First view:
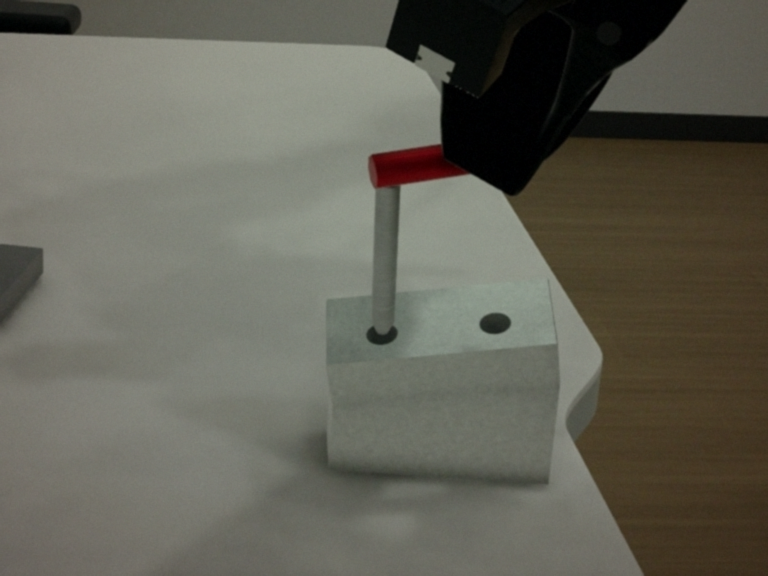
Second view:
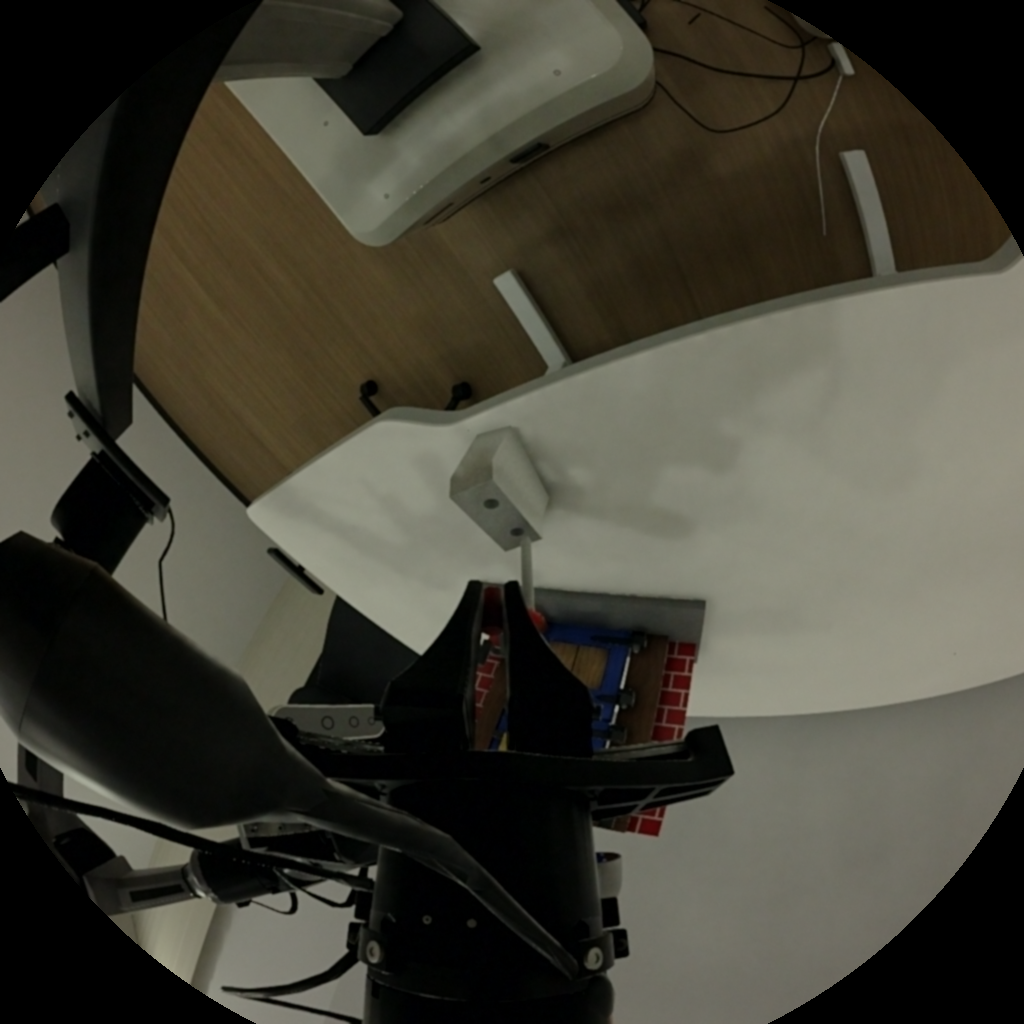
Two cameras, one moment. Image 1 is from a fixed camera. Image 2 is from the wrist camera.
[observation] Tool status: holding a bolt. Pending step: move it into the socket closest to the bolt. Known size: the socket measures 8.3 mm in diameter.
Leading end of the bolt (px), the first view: (382, 331)
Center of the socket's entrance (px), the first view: (382, 334)
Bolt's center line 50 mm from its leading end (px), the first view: (388, 176)
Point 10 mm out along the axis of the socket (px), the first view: (377, 305)
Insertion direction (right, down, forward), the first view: [0.11, 0.75, 0.66]
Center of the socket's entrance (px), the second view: (517, 532)
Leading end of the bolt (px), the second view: (525, 536)
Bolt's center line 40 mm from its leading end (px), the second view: (527, 596)
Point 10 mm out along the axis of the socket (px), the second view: (518, 546)
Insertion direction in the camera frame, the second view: [-0.06, -0.78, 0.63]
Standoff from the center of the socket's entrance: 5.6 mm
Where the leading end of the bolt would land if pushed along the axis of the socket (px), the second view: (524, 528)
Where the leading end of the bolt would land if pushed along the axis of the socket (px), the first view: (384, 347)
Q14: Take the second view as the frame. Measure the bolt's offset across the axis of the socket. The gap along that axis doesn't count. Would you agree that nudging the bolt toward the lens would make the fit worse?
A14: Yes
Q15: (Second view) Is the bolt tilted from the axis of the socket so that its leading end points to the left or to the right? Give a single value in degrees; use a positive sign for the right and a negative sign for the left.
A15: 3
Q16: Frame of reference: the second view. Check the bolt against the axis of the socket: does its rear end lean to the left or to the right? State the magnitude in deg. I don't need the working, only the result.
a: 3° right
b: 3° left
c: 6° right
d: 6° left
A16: b
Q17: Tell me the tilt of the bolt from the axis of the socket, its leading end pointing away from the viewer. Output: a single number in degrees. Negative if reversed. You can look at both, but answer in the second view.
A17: 7
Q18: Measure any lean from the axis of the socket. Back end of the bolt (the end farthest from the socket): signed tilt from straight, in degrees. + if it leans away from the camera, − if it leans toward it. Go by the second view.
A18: -7°
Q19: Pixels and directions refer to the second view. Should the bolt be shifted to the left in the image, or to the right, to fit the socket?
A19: It should be shifted to the left.
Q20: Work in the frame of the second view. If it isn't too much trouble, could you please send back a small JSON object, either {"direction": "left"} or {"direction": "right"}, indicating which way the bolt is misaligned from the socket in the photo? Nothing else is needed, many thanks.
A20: {"direction": "right"}
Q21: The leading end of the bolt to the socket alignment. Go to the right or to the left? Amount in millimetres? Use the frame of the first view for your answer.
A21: Left, 0.2 mm
